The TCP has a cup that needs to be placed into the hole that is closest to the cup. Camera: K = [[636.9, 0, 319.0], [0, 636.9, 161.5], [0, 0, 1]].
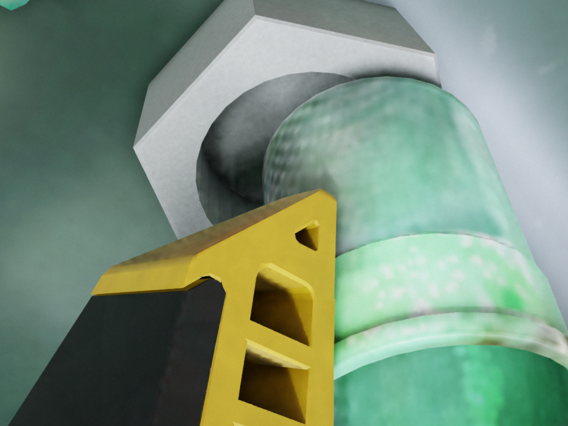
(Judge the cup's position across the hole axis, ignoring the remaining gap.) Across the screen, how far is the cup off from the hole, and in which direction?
16.6 mm to the right

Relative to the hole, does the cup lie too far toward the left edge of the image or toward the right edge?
It lies too far toward the right edge.

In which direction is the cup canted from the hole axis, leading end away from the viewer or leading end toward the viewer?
toward

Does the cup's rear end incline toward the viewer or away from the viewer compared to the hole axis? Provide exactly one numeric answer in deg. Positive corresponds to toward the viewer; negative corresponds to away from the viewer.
-8

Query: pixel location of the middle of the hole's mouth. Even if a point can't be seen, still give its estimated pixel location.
(308, 176)

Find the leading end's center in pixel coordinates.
(373, 169)

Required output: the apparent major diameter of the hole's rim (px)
222 px

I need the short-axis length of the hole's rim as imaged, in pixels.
190 px

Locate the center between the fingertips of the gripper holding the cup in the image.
(428, 262)

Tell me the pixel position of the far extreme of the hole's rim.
(338, 258)

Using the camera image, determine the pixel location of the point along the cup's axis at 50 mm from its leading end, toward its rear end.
(410, 332)

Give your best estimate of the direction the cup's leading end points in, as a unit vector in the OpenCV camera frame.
[-0.08, -0.63, 0.78]

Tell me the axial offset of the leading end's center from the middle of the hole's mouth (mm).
6.4 mm

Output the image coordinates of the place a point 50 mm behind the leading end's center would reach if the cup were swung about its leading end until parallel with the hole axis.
(429, 300)

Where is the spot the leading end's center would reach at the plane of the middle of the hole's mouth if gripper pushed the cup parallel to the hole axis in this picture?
(368, 157)
